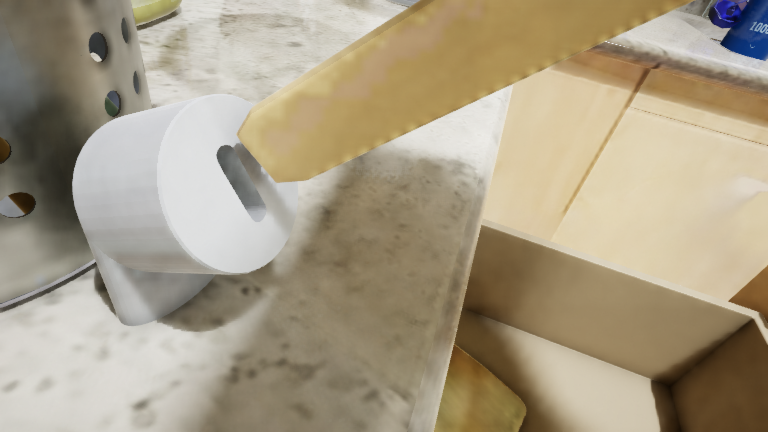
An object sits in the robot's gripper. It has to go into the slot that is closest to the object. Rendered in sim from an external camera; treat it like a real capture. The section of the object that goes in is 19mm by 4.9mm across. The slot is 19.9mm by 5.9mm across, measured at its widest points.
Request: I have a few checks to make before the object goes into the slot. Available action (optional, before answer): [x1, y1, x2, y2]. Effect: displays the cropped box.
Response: [120, 0, 480, 360]
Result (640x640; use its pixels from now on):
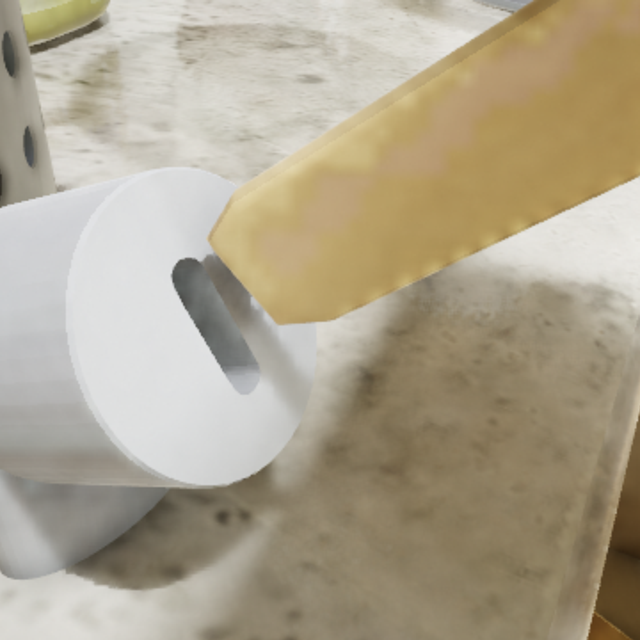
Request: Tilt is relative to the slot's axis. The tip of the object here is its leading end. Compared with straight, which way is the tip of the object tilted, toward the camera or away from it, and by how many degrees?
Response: Away from the camera, 7°
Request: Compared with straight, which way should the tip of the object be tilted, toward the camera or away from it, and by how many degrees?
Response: Toward the camera, 7°
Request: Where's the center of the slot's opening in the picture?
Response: (218, 328)
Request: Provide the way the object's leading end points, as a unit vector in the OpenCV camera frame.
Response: [-0.78, 0.25, 0.57]
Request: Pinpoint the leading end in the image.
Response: (247, 279)
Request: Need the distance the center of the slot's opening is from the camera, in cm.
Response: 9.7 cm
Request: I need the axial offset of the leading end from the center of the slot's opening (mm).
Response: 5
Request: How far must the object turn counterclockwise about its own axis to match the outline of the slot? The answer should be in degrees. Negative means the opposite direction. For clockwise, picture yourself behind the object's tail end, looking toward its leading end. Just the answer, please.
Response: -3
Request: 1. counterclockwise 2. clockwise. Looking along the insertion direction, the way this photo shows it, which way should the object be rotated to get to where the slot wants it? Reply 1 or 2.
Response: 2
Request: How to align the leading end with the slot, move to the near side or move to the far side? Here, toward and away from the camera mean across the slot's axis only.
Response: Near side
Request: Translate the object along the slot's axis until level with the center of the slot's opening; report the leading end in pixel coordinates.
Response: (219, 283)
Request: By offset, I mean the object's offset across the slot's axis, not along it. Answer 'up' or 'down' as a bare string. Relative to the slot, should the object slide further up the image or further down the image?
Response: down
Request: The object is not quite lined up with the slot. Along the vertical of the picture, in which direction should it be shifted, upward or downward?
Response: Downward
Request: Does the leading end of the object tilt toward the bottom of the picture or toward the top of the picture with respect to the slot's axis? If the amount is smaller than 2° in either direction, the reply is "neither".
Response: Down
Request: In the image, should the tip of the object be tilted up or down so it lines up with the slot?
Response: up
